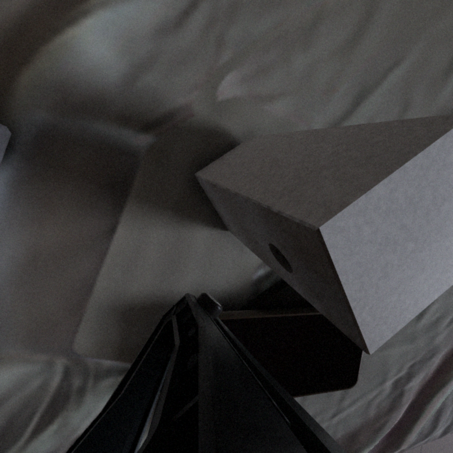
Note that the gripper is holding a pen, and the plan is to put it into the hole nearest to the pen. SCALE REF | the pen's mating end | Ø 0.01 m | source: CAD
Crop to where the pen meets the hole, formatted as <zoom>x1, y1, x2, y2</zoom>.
<zoom>170, 200, 320, 350</zoom>
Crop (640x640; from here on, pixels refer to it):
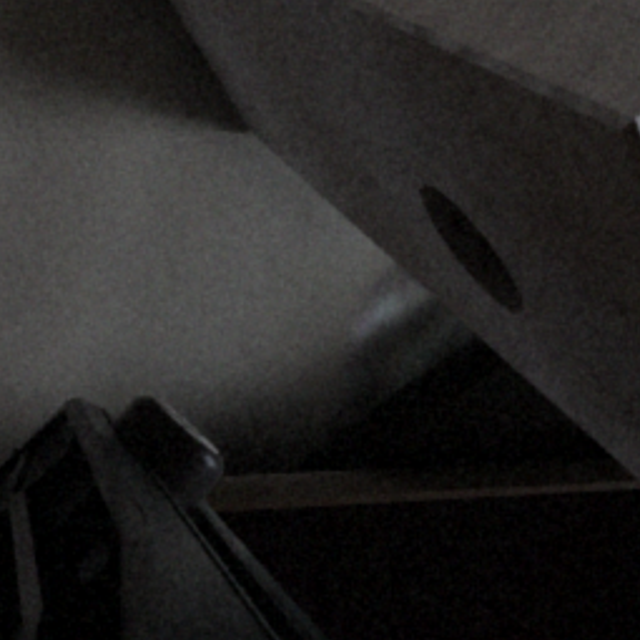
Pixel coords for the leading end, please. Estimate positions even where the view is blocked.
(186, 425)
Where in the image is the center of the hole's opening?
(470, 249)
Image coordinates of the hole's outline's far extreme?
(456, 258)
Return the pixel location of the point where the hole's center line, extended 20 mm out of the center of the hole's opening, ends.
(290, 382)
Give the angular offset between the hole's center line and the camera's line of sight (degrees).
77 degrees
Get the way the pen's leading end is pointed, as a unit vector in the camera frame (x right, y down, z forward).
[0.64, -0.74, 0.18]
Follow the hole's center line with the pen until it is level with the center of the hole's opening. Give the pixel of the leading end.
(457, 224)
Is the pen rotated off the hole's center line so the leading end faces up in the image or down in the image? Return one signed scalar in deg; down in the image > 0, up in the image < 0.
-15
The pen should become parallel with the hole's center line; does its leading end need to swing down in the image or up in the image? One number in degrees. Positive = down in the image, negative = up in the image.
15
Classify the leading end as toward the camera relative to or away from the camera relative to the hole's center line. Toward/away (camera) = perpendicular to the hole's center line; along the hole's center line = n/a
toward
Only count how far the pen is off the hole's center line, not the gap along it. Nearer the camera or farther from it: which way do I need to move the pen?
Farther from it.
